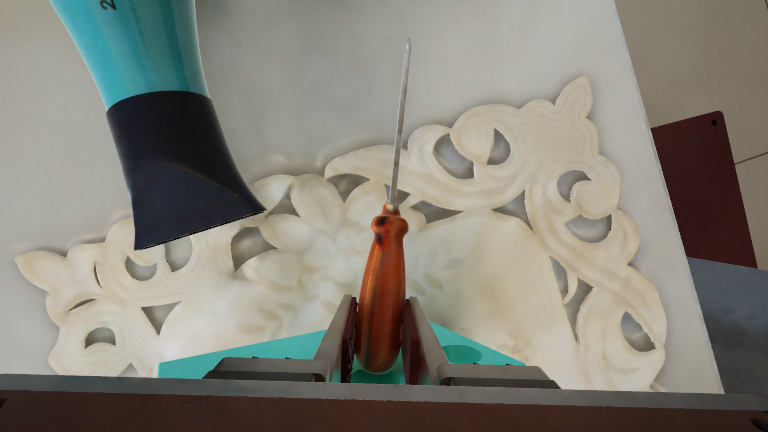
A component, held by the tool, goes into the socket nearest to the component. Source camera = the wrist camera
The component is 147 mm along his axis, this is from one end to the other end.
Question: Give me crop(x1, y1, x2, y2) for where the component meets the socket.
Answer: crop(300, 220, 510, 430)
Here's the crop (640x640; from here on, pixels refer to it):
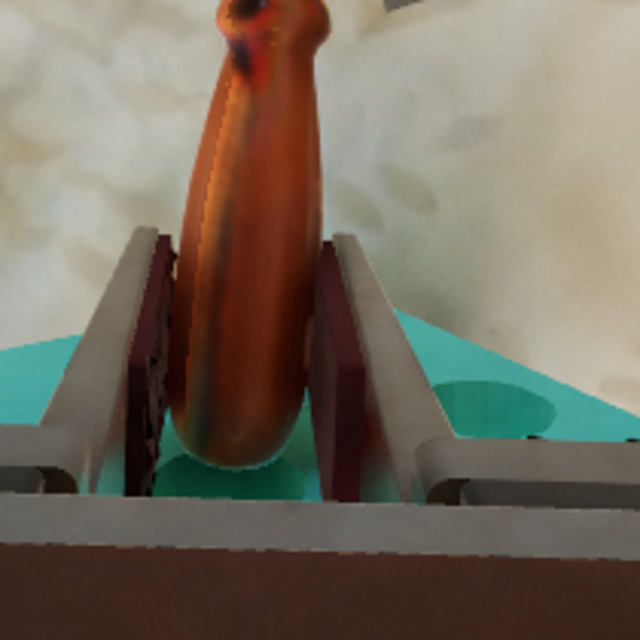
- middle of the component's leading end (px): [228, 461]
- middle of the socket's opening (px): [226, 484]
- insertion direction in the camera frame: [0.01, 1.00, 0.03]
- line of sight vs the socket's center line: 63.6°
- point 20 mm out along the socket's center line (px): [225, 337]
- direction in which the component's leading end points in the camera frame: [-0.10, 0.99, -0.10]
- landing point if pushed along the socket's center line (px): [228, 474]
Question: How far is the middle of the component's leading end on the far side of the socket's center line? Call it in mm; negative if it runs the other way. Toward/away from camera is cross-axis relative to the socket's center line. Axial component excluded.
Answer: 2.8
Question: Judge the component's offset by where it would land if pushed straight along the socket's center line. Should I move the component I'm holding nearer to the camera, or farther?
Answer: I should move it nearer.
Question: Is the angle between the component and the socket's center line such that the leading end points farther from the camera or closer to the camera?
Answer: closer
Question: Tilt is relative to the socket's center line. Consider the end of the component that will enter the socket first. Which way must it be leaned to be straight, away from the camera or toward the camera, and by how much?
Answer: Away from the camera, 7.3°
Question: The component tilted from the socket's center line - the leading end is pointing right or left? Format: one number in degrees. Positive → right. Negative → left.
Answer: -6.5
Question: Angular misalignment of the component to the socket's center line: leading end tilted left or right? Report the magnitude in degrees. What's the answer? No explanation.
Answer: left, 6.5°
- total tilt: 9.8°
